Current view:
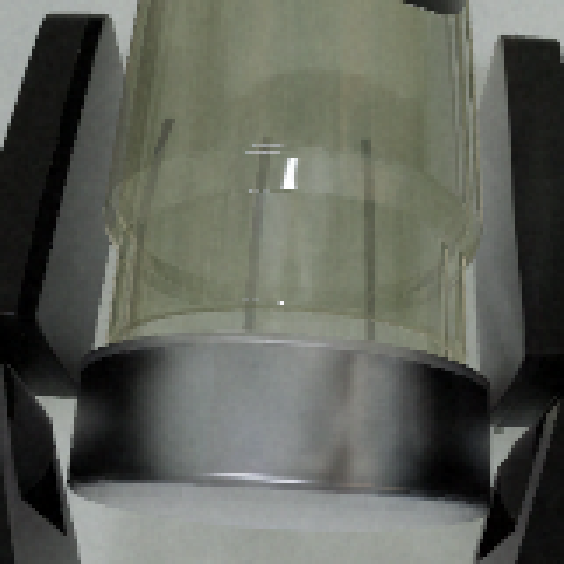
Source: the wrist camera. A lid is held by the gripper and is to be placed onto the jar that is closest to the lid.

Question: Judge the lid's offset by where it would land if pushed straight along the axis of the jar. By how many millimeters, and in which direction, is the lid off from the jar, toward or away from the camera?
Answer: 2.1 mm away from the camera
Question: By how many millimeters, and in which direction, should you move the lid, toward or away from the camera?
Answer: 2.1 mm toward the camera
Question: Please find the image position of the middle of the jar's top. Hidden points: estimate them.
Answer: (286, 364)
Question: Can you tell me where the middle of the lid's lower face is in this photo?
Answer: (284, 389)
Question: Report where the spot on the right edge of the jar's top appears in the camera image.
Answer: (465, 371)
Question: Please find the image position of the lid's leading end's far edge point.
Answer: (282, 428)
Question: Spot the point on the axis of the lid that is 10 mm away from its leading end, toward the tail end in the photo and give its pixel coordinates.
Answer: (279, 480)
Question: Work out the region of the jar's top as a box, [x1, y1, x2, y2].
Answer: [105, 305, 467, 404]
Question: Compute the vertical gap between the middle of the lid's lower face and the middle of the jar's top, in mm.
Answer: 2.3
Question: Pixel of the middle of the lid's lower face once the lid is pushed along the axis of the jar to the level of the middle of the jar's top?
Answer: (285, 369)
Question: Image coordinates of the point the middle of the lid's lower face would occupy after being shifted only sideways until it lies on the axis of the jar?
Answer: (285, 384)
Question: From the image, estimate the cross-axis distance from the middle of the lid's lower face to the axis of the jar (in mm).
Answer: 2.1
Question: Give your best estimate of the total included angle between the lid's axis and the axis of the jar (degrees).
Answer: 0.6
